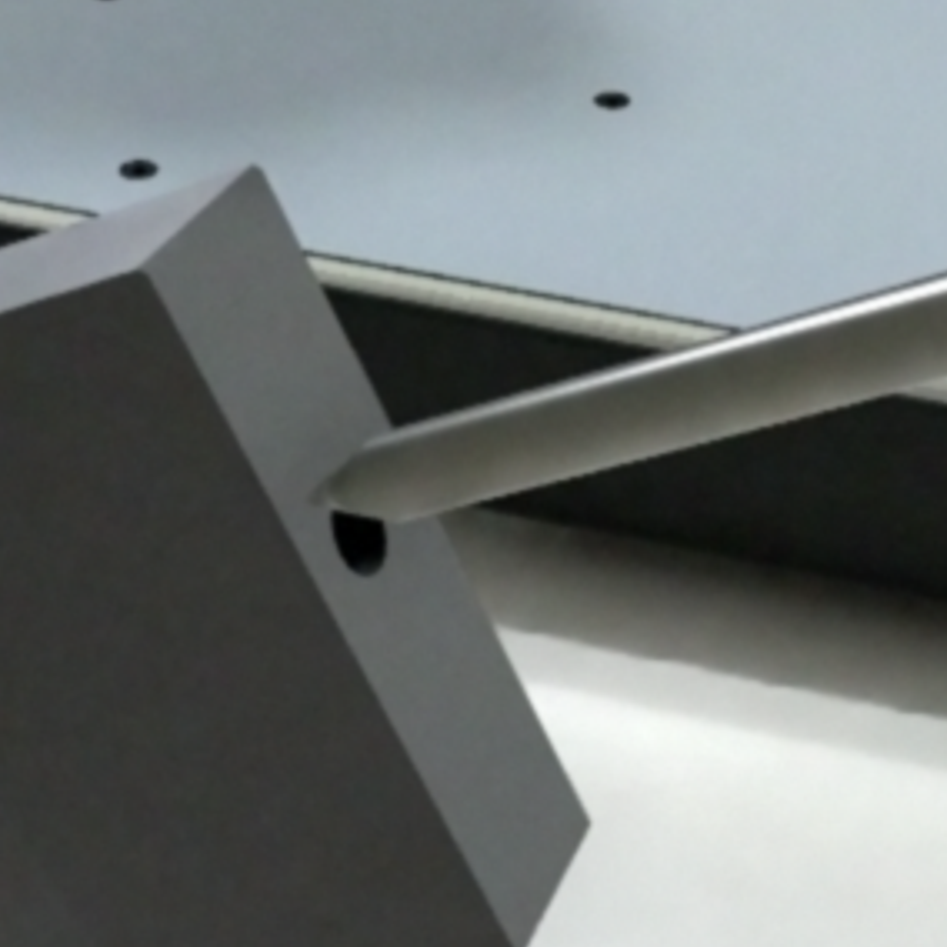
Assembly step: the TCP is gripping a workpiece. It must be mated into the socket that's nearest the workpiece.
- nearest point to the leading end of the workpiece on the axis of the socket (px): (383, 525)
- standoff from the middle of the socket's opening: 2 mm
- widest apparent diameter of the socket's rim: 93 px
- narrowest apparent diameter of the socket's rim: 51 px
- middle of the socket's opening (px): (359, 531)
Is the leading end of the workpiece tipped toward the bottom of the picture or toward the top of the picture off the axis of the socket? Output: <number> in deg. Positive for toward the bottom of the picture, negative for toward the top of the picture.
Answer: 1
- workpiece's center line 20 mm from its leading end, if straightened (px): (570, 435)
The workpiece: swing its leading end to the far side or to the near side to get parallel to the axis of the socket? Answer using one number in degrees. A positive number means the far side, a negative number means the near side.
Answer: -1
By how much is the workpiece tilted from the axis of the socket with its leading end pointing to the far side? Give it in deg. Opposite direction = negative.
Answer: 1
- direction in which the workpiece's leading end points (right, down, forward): [-0.87, 0.17, 0.46]
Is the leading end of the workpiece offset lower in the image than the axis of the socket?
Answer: no
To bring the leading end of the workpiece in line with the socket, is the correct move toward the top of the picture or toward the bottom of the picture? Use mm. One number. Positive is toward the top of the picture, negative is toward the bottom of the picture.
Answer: -3
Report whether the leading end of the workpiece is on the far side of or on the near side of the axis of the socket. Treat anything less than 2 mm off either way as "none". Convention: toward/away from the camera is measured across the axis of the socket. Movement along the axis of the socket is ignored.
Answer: near side
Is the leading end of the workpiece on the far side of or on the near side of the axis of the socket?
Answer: near side
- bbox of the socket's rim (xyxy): [331, 485, 386, 576]
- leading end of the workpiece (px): (299, 502)
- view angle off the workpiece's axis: 55°
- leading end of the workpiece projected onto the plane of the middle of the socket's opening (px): (273, 508)
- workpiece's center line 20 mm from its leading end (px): (566, 430)
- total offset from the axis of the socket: 9 mm
